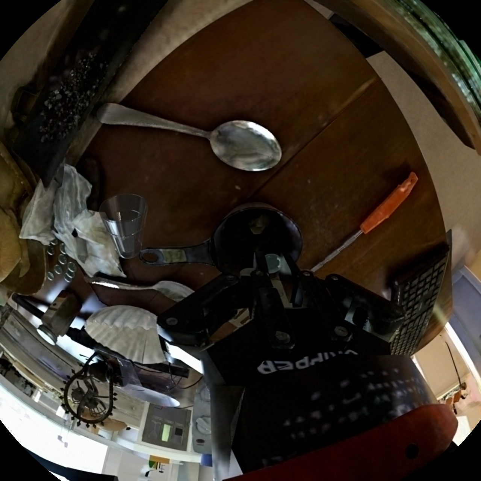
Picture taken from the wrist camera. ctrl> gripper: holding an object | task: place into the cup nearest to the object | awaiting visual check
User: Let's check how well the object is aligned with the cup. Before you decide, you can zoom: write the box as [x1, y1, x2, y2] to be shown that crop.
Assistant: [160, 170, 360, 370]
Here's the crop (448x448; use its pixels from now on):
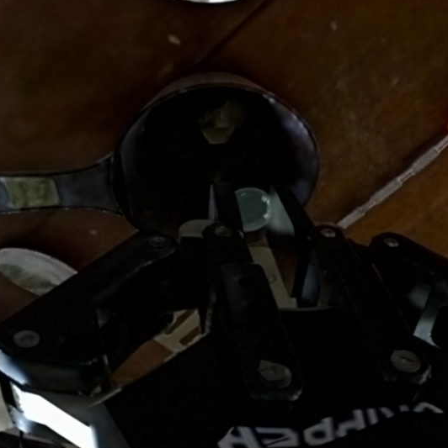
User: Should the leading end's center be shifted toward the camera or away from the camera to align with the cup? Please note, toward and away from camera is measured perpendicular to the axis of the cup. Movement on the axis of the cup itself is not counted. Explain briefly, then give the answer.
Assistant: Leading end at (247, 203), cup at (217, 179)
Gap along the axis ≈ 21.6 mm
Pushed straight in, it lands at (241, 173)
Its miss has a component of 2.6 px toward the camera
Scale that way ≈ 2.01 px/mm
Offset = 2.6 / 2.01 = 1.3 mm
Answer: Away
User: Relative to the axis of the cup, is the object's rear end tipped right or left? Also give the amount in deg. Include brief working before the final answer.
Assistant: Leading end at (247, 203)
10 mm back along its center line: (250, 221)
If it were straight, that would be at (249, 220)
The difference has a component of 0.3 px right
At about 2.77 px/mm, that's 0.3 / 2.77 = 0.1 mm
Its rear end leans asin(0.1 / 10) = 1° that way, so its leading end points left
Answer: 1° right
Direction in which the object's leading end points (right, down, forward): [0.00, -0.56, 0.83]
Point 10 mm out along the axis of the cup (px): (218, 193)
